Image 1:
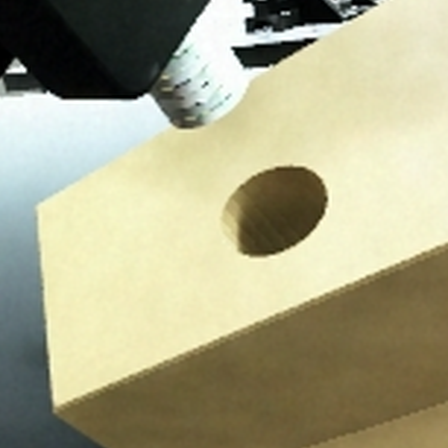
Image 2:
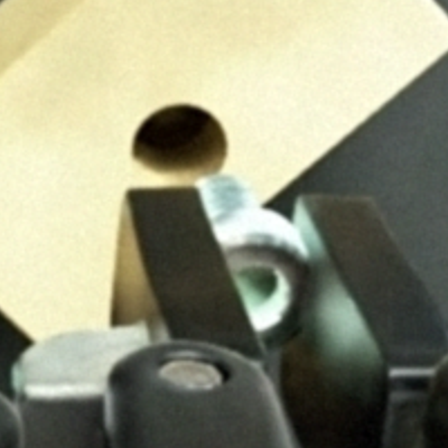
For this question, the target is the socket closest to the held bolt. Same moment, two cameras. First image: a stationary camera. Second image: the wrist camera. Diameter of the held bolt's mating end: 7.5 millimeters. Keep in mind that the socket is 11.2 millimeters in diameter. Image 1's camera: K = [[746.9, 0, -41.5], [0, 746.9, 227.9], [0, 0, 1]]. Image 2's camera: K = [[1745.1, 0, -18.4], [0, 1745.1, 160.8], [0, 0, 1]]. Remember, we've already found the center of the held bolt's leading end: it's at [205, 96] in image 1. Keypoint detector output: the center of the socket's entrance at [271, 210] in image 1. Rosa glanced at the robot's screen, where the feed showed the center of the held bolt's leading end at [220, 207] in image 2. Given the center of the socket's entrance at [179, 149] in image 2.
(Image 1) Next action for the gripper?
Swing the held bolt's rear end 3° left and 3° to the near side, pivoting on its leading end. Shift the held bolt 1.8 mm left and 1.4 mm to the far side. Then slide it straight in.
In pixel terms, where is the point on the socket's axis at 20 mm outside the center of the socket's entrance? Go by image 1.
[172, 88]
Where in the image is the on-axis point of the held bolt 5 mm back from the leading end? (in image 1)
[178, 56]
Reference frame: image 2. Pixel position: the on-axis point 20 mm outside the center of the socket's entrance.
[202, 221]
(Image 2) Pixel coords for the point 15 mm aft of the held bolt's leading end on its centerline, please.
[240, 260]
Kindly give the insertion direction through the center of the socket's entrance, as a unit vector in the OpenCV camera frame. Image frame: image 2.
[-0.02, -0.38, 0.92]
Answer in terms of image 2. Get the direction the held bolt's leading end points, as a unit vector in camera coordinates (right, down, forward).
[0.00, -0.32, 0.95]
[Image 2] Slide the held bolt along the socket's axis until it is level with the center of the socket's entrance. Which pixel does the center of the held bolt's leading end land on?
[198, 143]
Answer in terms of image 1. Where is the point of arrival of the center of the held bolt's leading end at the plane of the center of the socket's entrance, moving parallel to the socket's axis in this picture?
[292, 207]
